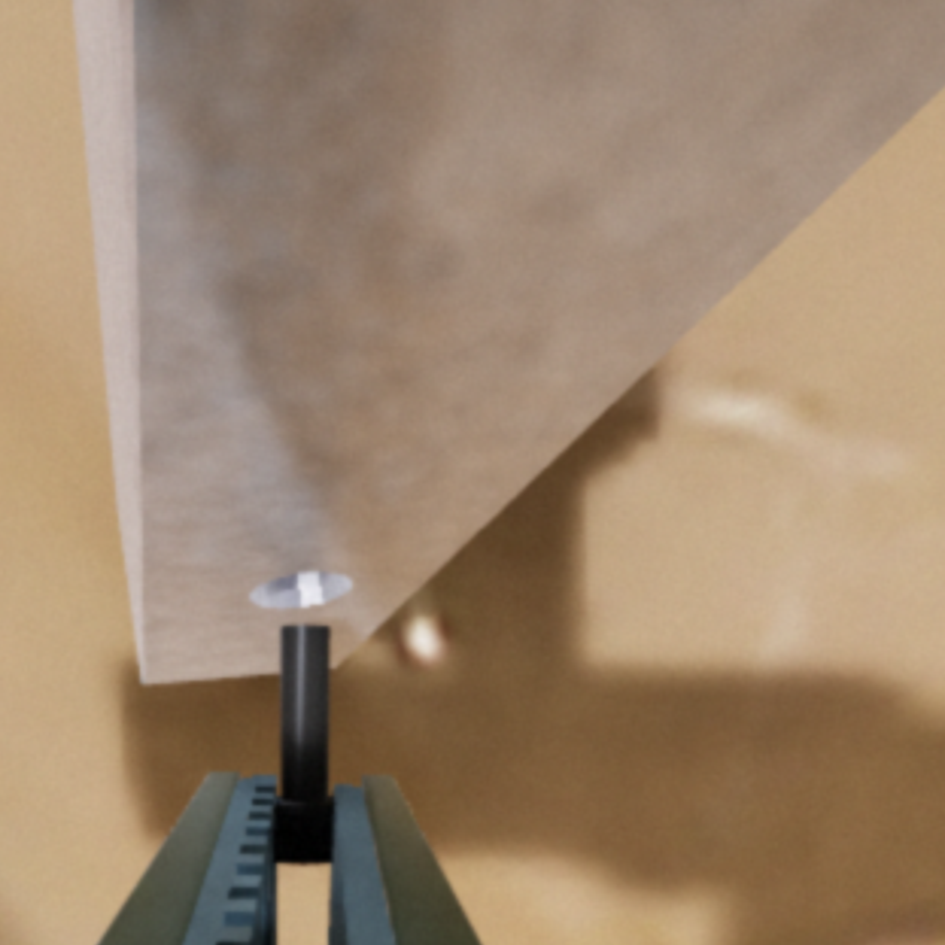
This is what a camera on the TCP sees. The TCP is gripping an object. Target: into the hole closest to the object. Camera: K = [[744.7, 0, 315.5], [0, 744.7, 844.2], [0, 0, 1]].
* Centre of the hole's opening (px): [300, 591]
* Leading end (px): [305, 627]
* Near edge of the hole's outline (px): [298, 573]
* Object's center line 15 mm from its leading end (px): [304, 780]
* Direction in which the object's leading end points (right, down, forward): [0.00, -0.99, -0.16]
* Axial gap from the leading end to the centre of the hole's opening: 2.8 mm
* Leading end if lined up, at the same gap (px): [304, 620]
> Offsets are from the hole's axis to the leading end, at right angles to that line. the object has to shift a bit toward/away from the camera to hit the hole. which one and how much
toward, 2.6 mm
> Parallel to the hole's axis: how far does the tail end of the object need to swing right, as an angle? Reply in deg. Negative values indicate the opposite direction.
8
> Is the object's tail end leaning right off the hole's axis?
No
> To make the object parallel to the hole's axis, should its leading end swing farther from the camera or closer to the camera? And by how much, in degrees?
8 degrees farther
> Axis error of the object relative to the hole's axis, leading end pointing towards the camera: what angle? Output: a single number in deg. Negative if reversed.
8
